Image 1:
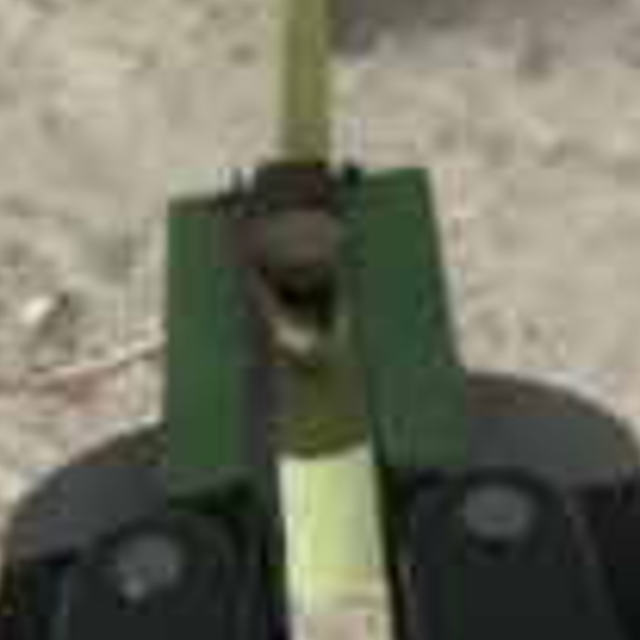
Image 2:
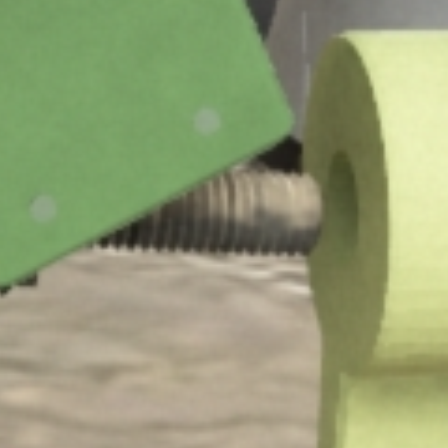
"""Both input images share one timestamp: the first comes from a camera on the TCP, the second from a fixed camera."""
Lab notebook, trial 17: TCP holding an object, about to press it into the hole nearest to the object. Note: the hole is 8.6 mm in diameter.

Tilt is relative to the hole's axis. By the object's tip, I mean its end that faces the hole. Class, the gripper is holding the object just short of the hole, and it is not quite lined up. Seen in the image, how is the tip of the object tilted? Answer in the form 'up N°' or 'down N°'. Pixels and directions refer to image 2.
down 4°
